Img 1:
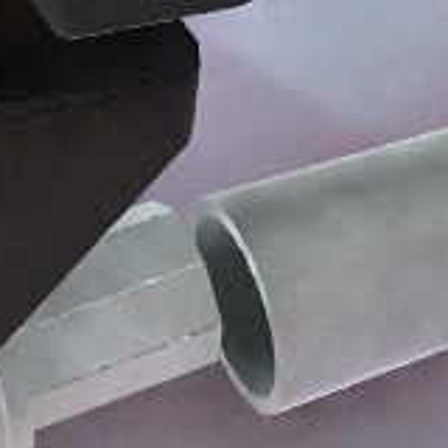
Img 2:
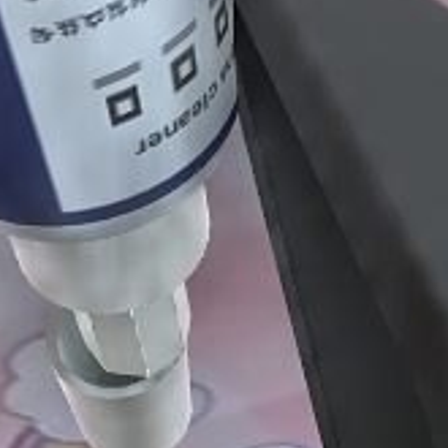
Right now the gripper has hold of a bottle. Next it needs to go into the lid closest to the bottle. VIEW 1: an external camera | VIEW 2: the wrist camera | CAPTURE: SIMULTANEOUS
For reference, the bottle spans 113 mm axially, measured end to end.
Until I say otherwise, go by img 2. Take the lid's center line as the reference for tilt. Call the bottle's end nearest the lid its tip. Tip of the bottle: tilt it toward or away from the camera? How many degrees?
Away, 2°

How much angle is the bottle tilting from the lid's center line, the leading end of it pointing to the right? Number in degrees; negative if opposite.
1

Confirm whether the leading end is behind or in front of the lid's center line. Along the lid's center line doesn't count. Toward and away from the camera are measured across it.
In front
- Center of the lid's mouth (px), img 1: (235, 306)
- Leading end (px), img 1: (185, 280)
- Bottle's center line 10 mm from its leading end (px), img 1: (73, 322)
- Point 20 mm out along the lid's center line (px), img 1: (6, 382)
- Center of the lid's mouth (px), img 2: (114, 334)
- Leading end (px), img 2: (137, 329)
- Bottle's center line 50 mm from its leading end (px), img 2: (61, 43)
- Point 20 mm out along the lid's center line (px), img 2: (92, 247)
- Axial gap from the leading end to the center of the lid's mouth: 3 mm
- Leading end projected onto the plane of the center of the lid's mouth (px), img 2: (140, 340)
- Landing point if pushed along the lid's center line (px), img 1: (217, 269)

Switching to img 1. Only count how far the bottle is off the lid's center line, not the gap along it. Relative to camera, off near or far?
Far
